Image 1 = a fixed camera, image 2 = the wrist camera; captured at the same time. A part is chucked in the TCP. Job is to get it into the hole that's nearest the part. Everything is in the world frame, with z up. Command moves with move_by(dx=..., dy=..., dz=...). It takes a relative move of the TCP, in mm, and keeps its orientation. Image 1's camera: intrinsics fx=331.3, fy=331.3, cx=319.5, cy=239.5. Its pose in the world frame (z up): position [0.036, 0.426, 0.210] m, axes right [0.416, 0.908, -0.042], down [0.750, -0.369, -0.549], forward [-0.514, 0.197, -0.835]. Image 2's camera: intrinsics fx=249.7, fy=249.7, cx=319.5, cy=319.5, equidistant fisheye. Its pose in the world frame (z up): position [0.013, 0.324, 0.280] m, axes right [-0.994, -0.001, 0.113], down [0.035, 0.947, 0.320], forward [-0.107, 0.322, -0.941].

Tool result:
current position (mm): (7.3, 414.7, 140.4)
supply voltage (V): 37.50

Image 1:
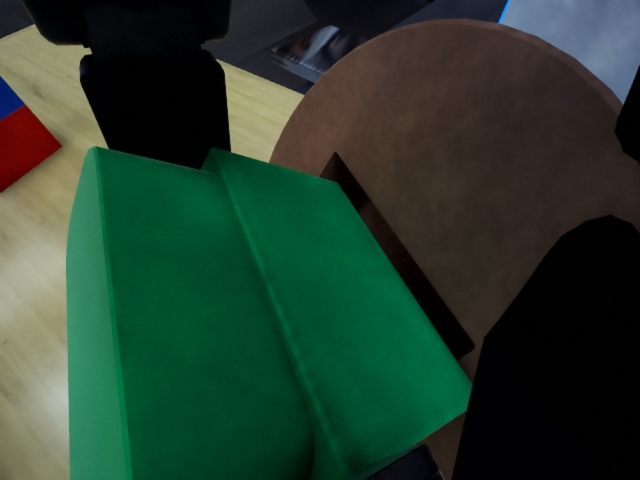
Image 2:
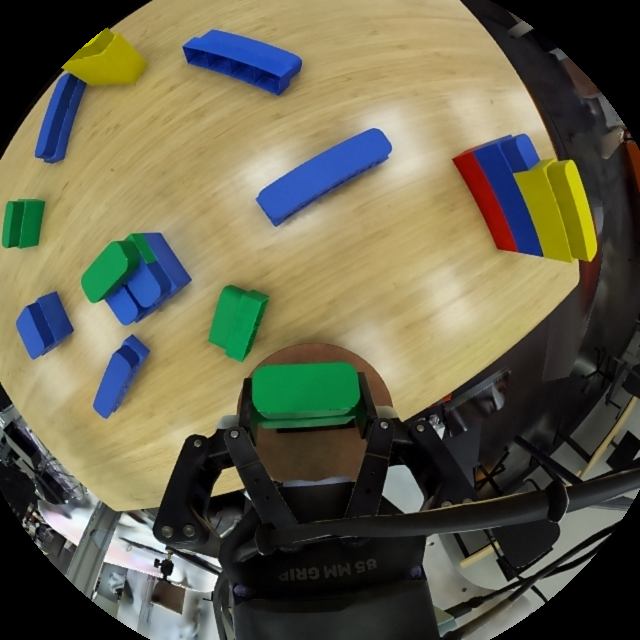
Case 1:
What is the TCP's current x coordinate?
7.3 mm

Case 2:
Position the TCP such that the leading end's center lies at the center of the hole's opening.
move_by(dx=-9.7, dy=5.6, dz=-2.0)

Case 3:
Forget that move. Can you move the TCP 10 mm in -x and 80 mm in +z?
move_by(dx=-10.0, dy=0.0, dz=80.0)
